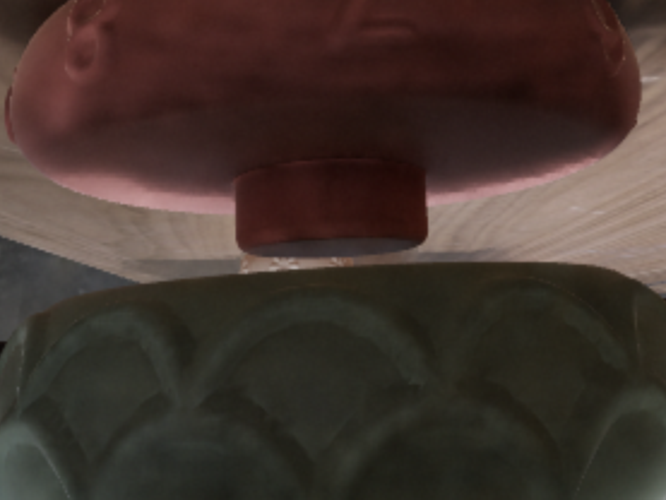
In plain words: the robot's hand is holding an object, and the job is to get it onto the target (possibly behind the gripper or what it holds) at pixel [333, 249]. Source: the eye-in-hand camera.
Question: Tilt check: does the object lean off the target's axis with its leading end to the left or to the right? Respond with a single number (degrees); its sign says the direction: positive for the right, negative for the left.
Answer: -0.6
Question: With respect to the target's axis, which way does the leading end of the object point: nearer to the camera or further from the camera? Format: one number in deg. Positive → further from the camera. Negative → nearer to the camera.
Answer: 0.4
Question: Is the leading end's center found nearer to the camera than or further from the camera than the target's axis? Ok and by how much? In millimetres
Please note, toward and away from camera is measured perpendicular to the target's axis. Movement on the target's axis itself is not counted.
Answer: Can't tell exactly from this view: somewhere between 21 mm nearer and 9 mm nearer. I'd look again from closer, or from another side.
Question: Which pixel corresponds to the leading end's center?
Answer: [337, 290]
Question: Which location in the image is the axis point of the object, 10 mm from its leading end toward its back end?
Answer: [343, 401]
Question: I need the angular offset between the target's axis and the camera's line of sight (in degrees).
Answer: 84.3
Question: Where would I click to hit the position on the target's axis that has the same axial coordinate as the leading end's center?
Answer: [335, 298]
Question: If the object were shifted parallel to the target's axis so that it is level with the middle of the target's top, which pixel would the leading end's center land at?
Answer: [334, 233]
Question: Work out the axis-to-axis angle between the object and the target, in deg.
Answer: 0.7
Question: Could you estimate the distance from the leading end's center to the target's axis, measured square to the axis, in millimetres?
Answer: 17
